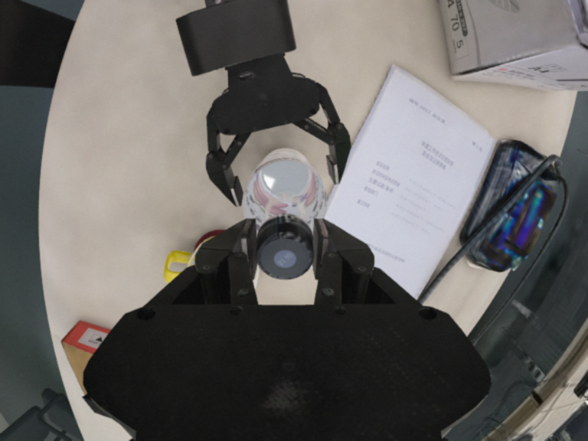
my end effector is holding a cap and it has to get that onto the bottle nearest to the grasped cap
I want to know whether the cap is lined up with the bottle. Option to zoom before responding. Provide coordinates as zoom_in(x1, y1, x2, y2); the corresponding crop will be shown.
zoom_in(230, 170, 330, 270)
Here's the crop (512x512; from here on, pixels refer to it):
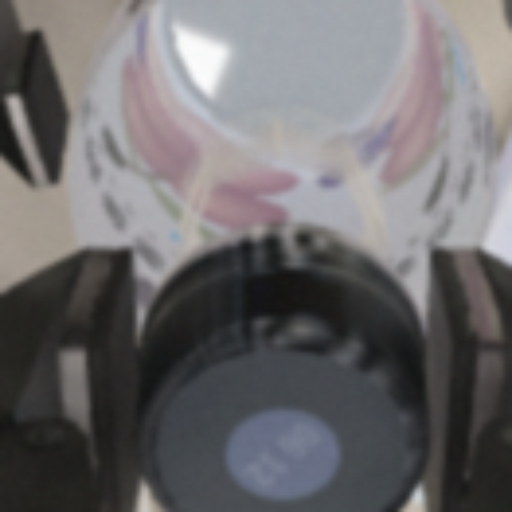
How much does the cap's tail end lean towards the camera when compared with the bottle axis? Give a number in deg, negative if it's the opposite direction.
-11
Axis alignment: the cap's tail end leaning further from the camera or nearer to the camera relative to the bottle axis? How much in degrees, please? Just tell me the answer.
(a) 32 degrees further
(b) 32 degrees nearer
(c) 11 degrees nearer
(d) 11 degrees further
d
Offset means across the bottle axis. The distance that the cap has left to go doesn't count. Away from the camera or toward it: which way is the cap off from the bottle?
away
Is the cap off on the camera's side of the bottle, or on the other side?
the other side
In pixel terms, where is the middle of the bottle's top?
(282, 253)
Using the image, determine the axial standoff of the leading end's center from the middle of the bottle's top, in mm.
17.5 mm
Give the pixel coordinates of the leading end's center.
(281, 345)
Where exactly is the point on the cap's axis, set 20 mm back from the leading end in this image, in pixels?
(281, 453)
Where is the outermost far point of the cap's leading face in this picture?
(283, 458)
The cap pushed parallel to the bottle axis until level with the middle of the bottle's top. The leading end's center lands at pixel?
(281, 292)
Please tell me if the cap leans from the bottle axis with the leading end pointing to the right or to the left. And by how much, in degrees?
0 degrees
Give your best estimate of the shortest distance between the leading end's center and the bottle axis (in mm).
5.1 mm
